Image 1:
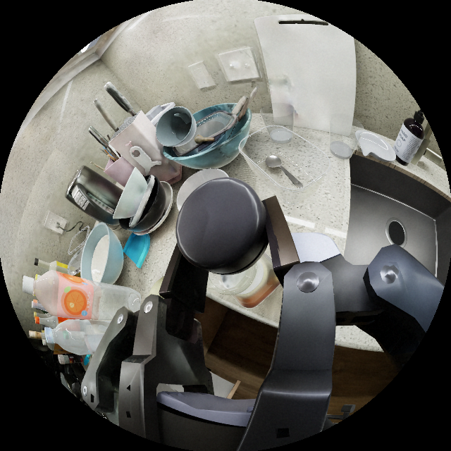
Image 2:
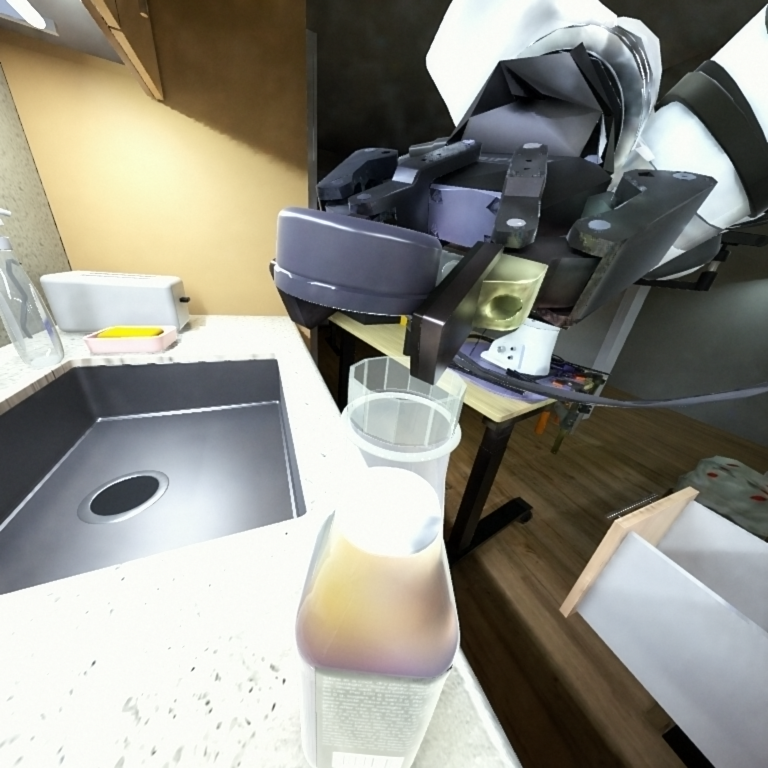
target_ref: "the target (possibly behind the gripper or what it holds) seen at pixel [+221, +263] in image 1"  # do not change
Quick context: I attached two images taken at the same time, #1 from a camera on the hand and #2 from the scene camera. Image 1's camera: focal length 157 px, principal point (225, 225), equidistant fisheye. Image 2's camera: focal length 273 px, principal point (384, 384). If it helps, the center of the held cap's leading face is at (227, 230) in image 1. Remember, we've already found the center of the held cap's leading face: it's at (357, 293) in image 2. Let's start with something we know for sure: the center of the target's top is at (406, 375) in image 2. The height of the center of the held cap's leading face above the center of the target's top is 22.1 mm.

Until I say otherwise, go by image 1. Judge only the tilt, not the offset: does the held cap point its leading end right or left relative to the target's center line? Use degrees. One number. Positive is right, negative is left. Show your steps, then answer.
Leading end at (227, 230)
10 mm back along its center line: (217, 222)
If it were straight, that would be at (219, 221)
The difference has a component of 2.3 px left
At about 2.33 px/mm, that's 2.3 / 2.33 = 1.0 mm
Its rear end leans asin(1.0 / 10) = 6° that way, so its leading end points right
Answer: +6

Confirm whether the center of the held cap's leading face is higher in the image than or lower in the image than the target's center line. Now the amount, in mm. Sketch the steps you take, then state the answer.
Leading end at (227, 230), target at (221, 263)
Gap along the axis ≈ 22.1 mm
Pushed straight on, it lands at (239, 243)
Its miss has a component of 18.2 px up in the image
Scale that way ≈ 1.66 px/mm
Offset = 18.2 / 1.66 = 11.0 mm
Answer: higher, 11.0 mm

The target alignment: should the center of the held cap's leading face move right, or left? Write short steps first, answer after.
Leading end at (227, 230), target at (221, 263)
Gap along the axis ≈ 22.1 mm
Pushed straight on, it lands at (239, 243)
Its miss has a component of 19.1 px right
Scale that way ≈ 1.64 px/mm
Offset = 19.1 / 1.64 = 11.6 mm
Answer: left
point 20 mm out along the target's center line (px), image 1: (205, 256)
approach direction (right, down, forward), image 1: [0.33, 0.37, 0.87]
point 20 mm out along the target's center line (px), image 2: (416, 307)
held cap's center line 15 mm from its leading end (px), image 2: (365, 228)
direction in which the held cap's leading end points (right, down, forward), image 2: [-0.17, 0.87, 0.46]
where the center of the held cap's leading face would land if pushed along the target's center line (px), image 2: (353, 371)
